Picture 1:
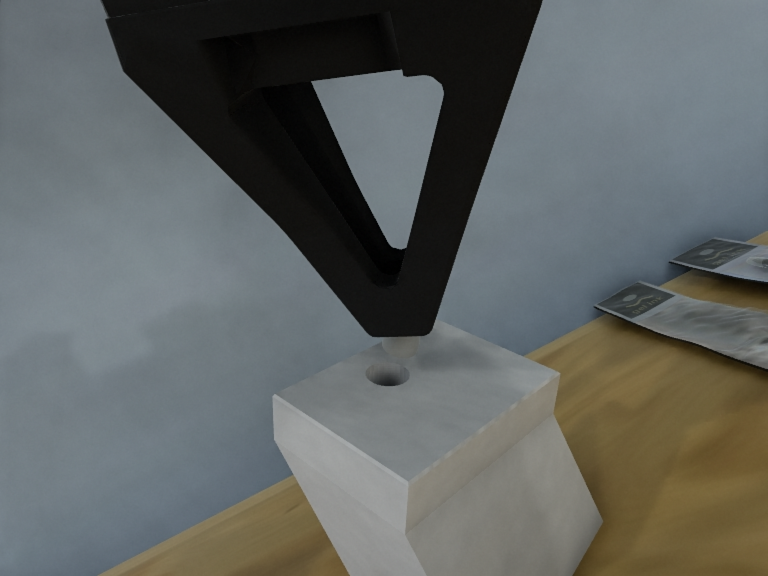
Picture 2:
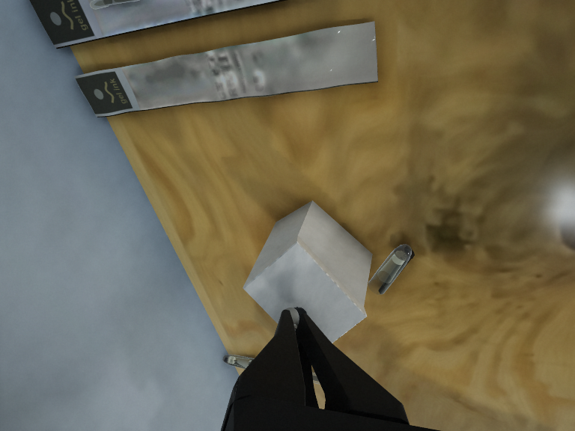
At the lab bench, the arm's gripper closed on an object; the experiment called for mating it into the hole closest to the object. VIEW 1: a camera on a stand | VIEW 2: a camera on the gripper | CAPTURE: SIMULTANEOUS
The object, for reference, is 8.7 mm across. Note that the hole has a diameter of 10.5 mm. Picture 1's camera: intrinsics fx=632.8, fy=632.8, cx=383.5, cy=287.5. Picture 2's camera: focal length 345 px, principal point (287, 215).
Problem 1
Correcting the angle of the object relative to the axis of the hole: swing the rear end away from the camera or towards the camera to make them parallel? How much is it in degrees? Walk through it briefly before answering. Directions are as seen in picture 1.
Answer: If it were straight, the object would be seen about 60° from end-on
It's seen about 50° from end-on
Its rear end leans 60 - 50 = 10° towards the camera, so its leading end points away from the camera
Final answer: away, 10°
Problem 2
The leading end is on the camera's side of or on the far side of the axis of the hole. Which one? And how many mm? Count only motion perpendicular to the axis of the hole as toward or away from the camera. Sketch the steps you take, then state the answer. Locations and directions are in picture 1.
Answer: Picture 1: leading end at (399, 345), hole at (387, 373)
Picture 2: leading end at (290, 315), hole at (297, 316)
Let g be the gap along the axis, d the offset away from picture 1's camera, and s the offset to the right in picture 1
s ≈ 2.5 mm
In picture 1 it looks 6.8 mm out along the axis: 0.85 g + 0.53 d - 0.01 s = 6.8
In picture 2 it looks -4.0 mm across the axis (right is positive): -1.0 d + 0.06 s = -4.0
Solving: g = 5.4 mm, d = 4.2 mm
Final answer: far side, 4.2 mm
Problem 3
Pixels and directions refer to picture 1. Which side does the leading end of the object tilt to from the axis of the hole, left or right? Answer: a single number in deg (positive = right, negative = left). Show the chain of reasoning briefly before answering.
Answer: Leading end at (399, 345)
10 mm back along its center line: (408, 313)
If it were straight, that would be at (402, 308)
The difference has a component of 6.3 px right
At about 4.33 px/mm, that's 6.3 / 4.33 = 1.5 mm
Its rear end leans asin(1.5 / 10) = 9° that way, so its leading end points left
Final answer: -9
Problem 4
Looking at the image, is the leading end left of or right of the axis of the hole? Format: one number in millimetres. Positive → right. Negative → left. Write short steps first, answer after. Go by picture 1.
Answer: Leading end at (399, 345), hole at (387, 373)
Gap along the axis ≈ 5.4 mm
Pushed straight in, it lands at (398, 365)
Its miss has a component of 10.6 px right
Scale that way ≈ 4.18 px/mm
Offset = 10.6 / 4.18 = 2.5 mm
Final answer: 2.5
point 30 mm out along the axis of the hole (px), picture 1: (393, 255)
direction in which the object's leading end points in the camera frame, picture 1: [-0.18, 0.80, 0.57]
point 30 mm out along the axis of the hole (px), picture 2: (295, 347)
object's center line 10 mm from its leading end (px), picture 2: (293, 322)
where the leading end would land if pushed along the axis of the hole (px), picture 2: (290, 310)
